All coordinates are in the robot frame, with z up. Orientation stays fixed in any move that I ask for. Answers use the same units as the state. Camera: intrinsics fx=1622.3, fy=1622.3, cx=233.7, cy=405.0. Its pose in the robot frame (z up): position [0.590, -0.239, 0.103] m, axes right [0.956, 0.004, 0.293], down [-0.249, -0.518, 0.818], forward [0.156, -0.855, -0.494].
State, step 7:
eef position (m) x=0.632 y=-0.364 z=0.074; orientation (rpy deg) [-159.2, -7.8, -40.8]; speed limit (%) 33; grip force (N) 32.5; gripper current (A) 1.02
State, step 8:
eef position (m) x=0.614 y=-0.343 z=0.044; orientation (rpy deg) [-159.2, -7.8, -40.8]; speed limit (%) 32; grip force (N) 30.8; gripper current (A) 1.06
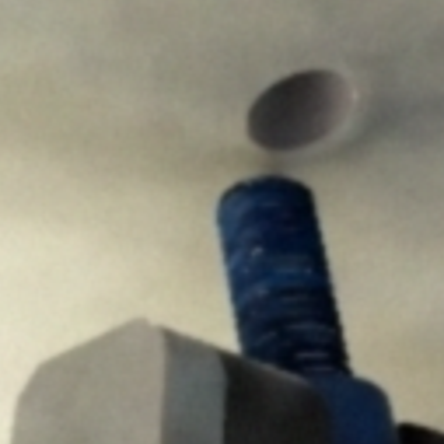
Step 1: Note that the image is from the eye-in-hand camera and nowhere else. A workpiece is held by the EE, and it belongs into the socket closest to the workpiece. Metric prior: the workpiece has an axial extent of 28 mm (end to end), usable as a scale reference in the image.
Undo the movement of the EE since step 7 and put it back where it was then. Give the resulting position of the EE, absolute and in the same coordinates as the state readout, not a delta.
x=0.632 y=-0.364 z=0.074
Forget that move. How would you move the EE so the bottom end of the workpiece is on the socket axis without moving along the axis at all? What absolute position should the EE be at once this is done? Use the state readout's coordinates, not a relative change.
x=0.619 y=-0.339 z=0.044
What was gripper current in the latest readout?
1.06 A
